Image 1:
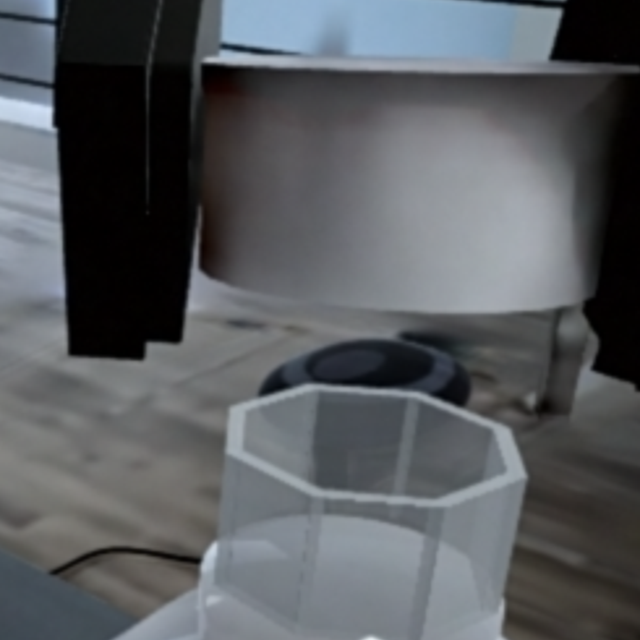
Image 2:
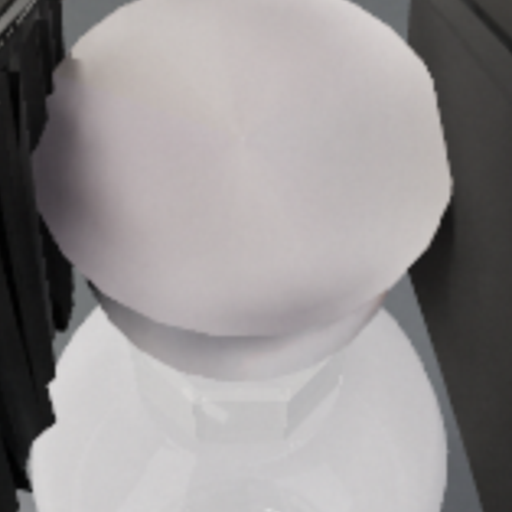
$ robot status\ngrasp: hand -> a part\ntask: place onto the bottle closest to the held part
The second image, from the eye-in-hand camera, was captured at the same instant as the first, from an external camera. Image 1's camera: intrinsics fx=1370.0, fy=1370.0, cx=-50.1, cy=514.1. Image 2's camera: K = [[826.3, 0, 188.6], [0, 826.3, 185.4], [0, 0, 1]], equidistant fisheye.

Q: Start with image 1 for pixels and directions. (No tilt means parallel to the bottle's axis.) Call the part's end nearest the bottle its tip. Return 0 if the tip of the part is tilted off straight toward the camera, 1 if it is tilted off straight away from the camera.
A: 0
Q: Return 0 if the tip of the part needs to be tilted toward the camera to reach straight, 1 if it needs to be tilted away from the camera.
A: 1
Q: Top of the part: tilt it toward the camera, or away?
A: Toward
